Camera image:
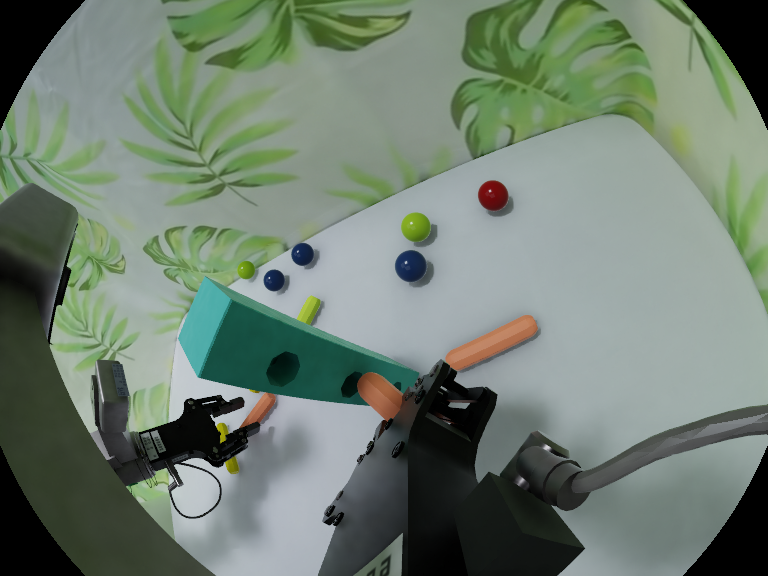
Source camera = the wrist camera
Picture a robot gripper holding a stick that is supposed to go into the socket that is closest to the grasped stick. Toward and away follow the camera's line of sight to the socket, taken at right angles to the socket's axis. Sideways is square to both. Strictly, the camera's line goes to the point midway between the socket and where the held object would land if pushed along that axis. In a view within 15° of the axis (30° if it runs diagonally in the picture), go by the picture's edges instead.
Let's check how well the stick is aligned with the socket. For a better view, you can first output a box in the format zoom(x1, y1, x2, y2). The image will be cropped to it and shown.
zoom(310, 330, 420, 440)
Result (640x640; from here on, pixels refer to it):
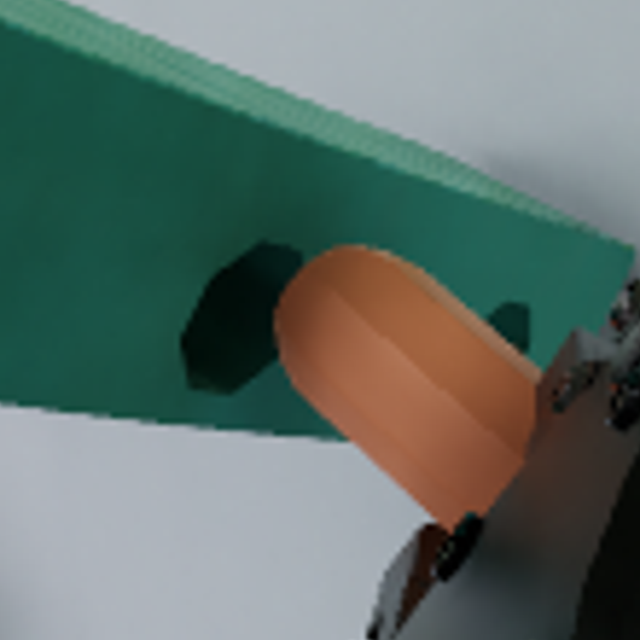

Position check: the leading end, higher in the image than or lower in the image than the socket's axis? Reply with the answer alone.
higher

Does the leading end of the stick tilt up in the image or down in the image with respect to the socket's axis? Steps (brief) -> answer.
Leading end at [317, 290]
30 mm back along its center line: [499, 453]
If it were straight, that would be at [521, 410]
The difference has a component of 49.0 px down in the image
At about 9.19 px/mm, that's 49.0 / 9.19 = 5.3 mm
Its tail end leans asin(5.3 / 30) = 10° that way, so its leading end points up in the image
=> up

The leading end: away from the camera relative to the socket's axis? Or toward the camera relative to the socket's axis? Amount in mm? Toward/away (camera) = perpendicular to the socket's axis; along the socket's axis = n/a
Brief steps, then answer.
Leading end at [317, 290], socket at [246, 319]
Gap along the axis ≈ 5.4 mm
Pushed straight in, it lands at [284, 270]
Its miss has a component of 5.8 px away from the camera
Scale that way ≈ 4.75 px/mm
Offset = 5.8 / 4.75 = 1.2 mm
=> away, 1.2 mm

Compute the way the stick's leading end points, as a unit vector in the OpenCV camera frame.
[-0.68, -0.43, 0.59]

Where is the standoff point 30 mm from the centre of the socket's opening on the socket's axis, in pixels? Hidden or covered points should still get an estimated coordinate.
[442, 442]
